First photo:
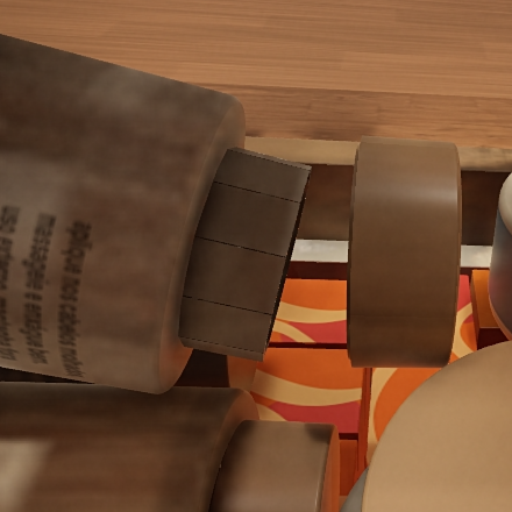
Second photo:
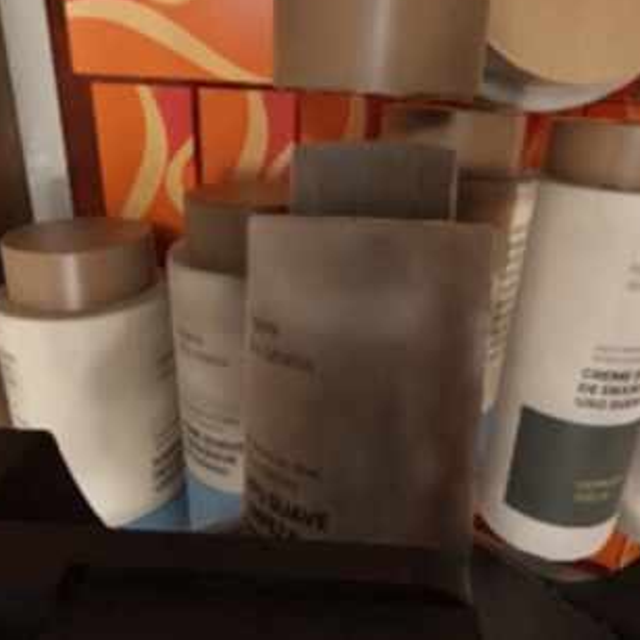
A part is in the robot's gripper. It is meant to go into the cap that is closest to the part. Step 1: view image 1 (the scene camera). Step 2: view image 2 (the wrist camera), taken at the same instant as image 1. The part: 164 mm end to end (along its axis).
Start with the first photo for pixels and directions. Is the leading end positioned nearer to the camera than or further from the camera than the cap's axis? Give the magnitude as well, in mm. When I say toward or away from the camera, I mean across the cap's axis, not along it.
further, 1 mm
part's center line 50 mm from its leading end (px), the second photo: (364, 357)
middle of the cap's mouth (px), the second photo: (375, 94)
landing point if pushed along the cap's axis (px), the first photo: (354, 265)
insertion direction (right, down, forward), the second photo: [0.04, -0.94, -0.33]
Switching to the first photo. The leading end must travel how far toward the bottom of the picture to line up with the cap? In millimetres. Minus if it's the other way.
-3
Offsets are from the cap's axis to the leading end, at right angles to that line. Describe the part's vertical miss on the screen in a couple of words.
Too far down
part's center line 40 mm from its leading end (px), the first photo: (75, 215)
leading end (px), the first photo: (288, 262)
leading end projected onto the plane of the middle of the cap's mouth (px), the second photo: (377, 94)
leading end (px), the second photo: (373, 152)
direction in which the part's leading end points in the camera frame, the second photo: [0.04, -0.99, -0.12]
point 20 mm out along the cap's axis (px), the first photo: (252, 246)
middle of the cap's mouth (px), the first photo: (354, 250)
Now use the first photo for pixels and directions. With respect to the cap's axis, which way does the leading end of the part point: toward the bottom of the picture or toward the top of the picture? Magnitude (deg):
down, 11°
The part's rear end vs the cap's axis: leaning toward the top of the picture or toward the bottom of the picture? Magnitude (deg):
up, 11°
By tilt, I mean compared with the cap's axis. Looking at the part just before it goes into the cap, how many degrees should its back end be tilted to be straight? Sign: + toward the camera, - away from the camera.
-7°
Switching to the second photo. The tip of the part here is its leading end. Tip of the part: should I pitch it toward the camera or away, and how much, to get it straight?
Toward, 12°
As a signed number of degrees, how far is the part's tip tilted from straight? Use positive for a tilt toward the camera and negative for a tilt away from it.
-12°
